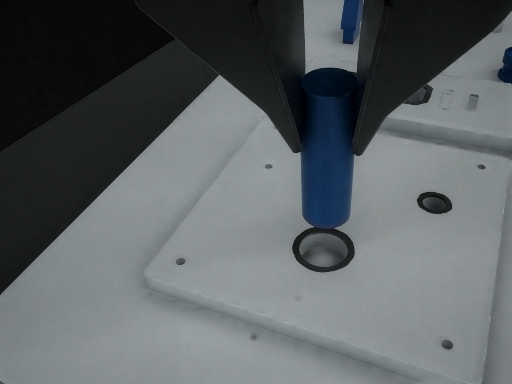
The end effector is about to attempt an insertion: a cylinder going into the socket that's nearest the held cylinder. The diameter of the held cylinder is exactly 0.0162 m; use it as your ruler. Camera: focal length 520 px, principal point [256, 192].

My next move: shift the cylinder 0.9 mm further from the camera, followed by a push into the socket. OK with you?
No. That move goes the wrong way. Swing the cylinder's rear end 2.6° further from the camera, pivoting on its bottom. Move the cylinder 0.9 mm nearer to the camera. Then push it straight in.
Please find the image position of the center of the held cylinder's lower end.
[326, 212]
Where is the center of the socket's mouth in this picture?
[323, 248]
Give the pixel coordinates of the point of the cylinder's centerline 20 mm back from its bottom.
[327, 166]
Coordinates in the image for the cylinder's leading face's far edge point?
[326, 195]
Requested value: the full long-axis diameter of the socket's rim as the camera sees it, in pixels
49
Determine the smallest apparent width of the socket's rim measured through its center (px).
35
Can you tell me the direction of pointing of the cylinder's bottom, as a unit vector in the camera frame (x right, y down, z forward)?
[0.08, 0.73, 0.68]
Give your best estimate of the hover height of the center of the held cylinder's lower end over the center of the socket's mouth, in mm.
16.6
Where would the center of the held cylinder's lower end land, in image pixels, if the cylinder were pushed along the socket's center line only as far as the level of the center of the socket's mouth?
[324, 246]
